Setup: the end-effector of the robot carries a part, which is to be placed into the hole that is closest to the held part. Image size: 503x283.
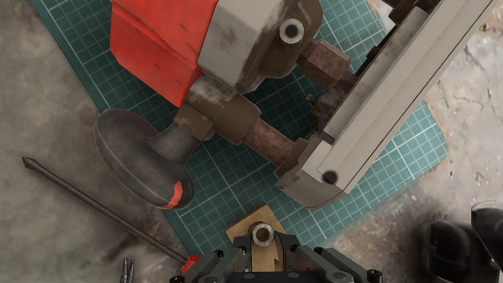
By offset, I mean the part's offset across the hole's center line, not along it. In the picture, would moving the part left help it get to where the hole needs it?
Yes
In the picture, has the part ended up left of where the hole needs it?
No
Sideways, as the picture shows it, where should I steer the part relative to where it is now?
Further left
